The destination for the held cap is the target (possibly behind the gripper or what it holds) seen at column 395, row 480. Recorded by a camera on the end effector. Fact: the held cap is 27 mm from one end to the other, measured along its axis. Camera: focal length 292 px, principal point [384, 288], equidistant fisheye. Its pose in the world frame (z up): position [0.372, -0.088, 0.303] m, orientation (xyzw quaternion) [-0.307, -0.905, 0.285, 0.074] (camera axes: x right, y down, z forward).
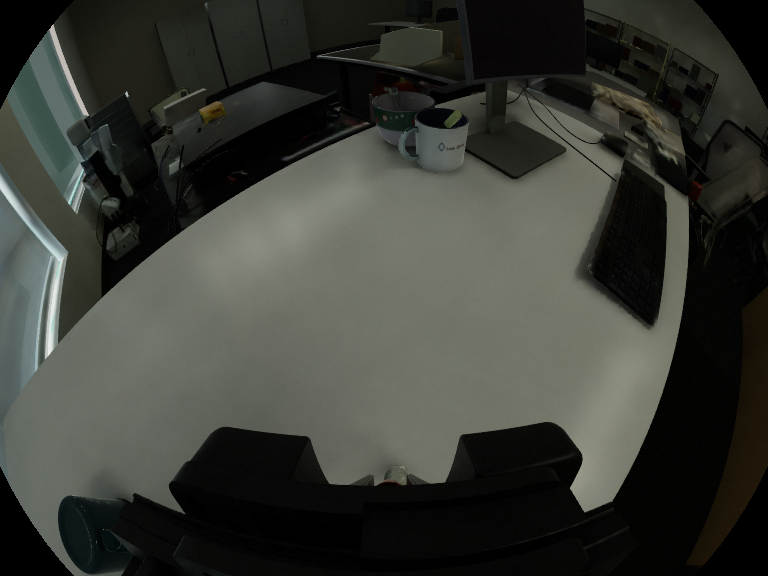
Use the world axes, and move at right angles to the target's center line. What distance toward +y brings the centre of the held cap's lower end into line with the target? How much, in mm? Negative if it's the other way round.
-2.2
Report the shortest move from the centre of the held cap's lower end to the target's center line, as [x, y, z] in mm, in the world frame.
[-5.3, -2.2, 0.0]
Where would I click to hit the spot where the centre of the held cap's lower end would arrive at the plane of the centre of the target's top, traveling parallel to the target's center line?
[391, 487]
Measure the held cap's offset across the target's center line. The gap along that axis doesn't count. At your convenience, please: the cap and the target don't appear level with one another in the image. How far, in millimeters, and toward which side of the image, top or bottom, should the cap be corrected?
Toward the top, 4.9 mm
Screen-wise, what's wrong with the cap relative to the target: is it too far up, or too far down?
It's too far down on the screen.
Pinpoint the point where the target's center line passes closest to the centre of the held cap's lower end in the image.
[395, 482]
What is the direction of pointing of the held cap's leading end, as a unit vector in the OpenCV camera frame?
[0.08, 0.46, 0.88]
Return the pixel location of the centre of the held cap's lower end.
[390, 491]
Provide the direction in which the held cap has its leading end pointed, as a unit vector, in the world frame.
[-0.10, -0.07, -0.99]
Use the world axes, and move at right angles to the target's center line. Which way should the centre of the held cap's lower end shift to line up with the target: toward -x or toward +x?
-x
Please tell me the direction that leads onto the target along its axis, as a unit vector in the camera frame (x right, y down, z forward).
[0.04, 0.56, 0.83]
